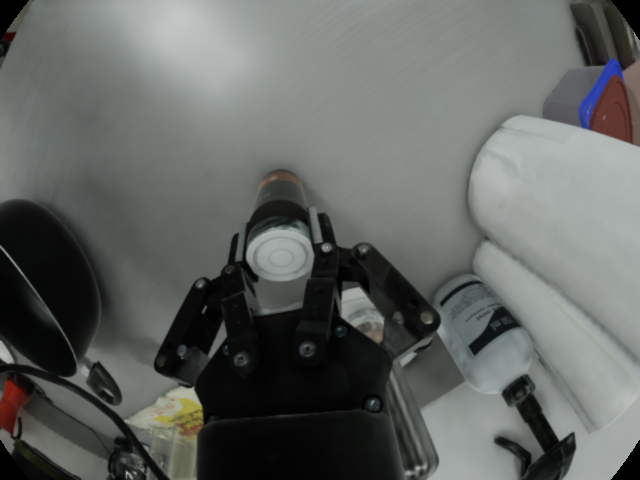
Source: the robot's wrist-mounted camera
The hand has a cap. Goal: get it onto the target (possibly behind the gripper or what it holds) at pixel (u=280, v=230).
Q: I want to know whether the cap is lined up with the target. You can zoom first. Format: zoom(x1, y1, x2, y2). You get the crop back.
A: zoom(210, 170, 340, 300)
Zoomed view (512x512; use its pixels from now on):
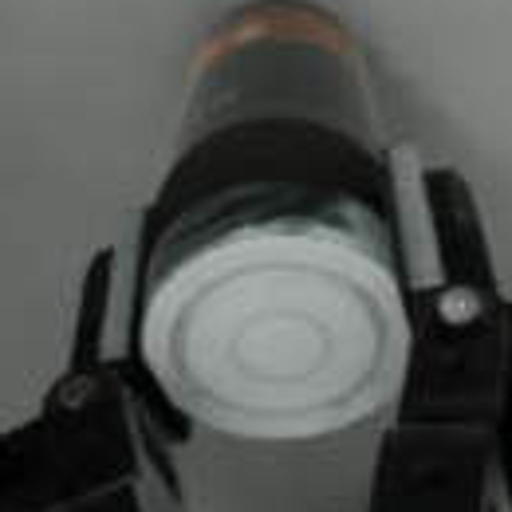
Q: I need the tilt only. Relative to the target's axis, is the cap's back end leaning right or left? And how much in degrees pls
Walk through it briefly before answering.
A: Leading end at (278, 289)
10 mm back along its center line: (280, 334)
If it were straight, that would be at (278, 322)
The difference has a component of 2.3 px right
At about 6.85 px/mm, that's 2.3 / 6.85 = 0.3 mm
Its back end leans asin(0.3 / 10) = 2° that way, so its leading end points left
Final answer: 2 deg right
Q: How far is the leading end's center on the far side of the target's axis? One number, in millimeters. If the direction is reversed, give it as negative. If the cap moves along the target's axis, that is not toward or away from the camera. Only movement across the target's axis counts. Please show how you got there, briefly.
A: Leading end at (278, 289), target at (277, 238)
Gap along the axis ≈ 8.1 mm
Pushed straight on, it lands at (278, 264)
Its miss has a component of 26.9 px farther from the camera
Scale that way ≈ 5.62 px/mm
Offset = 26.9 / 5.62 = 4.8 mm
Final answer: 4.8
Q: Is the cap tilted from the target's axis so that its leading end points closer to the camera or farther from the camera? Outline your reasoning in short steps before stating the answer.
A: If it were straight, the cap would be seen about 29° from end-on
It's seen about 42° from end-on
Its back end leans 42 - 29 = 13° farther from the camera, so its leading end points closer to the camera
Final answer: Closer
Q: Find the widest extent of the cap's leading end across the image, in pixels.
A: 262
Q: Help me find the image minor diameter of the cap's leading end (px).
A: 196
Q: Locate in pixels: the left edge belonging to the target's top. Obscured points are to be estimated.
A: (149, 237)
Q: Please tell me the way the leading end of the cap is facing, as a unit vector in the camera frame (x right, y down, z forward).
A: [-0.15, -0.66, 0.74]
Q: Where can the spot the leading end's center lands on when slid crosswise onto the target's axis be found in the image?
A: (277, 261)
